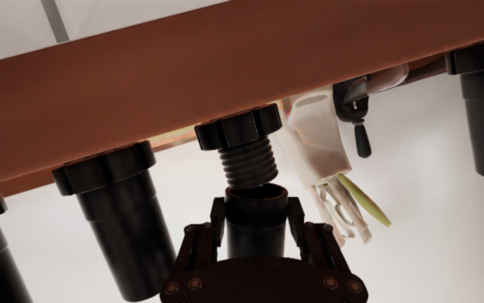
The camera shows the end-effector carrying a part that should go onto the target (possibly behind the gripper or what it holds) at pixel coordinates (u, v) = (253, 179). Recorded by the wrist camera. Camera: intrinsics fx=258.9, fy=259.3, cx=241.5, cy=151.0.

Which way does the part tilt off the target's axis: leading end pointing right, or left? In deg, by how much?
Right, 16°
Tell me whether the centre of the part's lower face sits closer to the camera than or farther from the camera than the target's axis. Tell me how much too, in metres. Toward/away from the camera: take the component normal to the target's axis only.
Can't tell exactly from this view: somewhere between 0.008 m closer and 0.003 m farther. A closer look or another angle would help.
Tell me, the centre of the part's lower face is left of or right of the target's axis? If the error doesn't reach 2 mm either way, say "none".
none
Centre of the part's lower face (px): (256,189)
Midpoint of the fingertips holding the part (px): (256,207)
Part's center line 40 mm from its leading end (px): (255,243)
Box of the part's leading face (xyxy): [224, 181, 288, 200]
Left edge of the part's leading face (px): (224,189)
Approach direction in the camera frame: [-0.28, -0.95, -0.17]
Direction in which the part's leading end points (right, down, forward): [0.01, -0.99, -0.16]
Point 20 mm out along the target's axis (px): (261,206)
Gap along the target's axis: 0.008 m
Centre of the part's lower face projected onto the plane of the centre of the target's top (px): (253,179)
